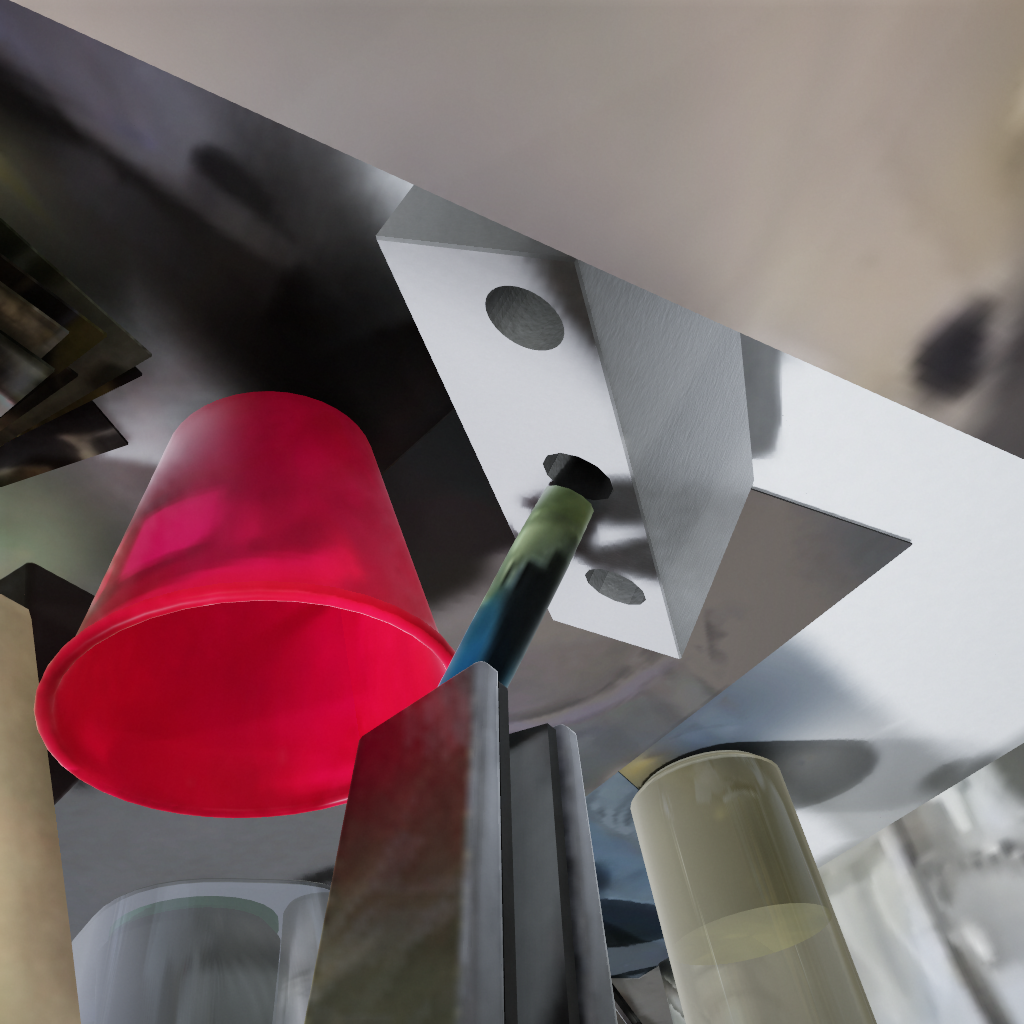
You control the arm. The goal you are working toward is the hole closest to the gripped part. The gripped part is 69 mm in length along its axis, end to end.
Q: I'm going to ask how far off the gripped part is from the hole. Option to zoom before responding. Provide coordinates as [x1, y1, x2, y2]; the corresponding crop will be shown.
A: [410, 390, 670, 650]
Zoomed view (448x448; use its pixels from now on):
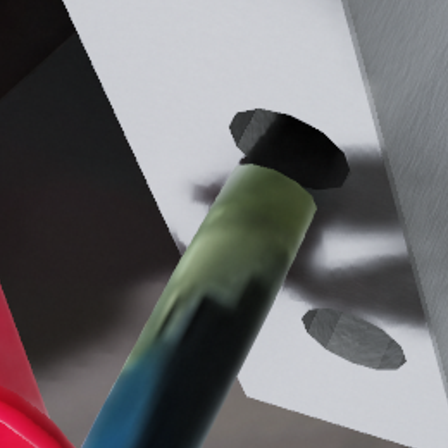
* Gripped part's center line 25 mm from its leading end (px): [165, 398]
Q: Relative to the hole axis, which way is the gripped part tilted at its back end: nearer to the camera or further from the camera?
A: Further
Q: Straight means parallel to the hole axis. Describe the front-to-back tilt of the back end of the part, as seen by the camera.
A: Leaning away from the camera
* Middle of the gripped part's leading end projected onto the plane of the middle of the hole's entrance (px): [279, 179]
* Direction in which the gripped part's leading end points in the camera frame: [0.44, -0.81, 0.39]
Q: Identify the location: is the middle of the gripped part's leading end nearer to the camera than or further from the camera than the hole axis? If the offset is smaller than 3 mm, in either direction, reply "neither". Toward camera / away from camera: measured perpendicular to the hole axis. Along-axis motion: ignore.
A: Further
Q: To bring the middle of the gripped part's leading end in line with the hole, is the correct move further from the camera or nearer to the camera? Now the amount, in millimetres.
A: Nearer, 6.3 mm
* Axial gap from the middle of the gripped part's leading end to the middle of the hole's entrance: 1.5 mm
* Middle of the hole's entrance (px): [289, 150]
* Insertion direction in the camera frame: [0.43, -0.79, 0.44]
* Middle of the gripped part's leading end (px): [273, 190]
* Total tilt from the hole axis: 3 degrees
